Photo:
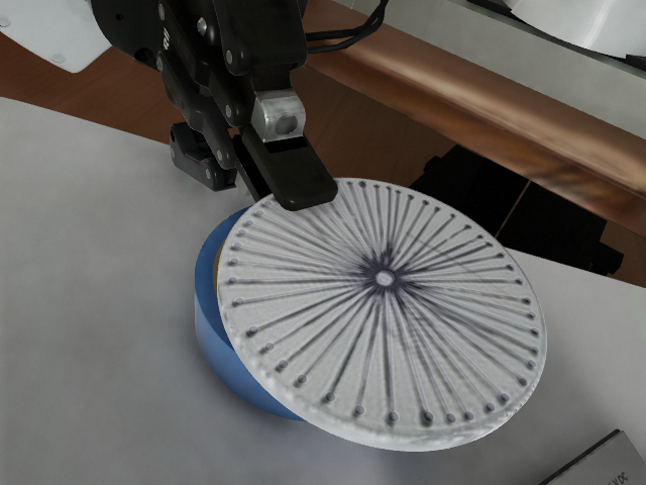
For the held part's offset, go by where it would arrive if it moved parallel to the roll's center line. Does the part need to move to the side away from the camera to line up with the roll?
Yes
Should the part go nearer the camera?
No
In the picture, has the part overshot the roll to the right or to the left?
It has overshot to the right.
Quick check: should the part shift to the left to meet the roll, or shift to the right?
It should shift to the left.
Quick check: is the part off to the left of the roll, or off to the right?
It's off to the right.
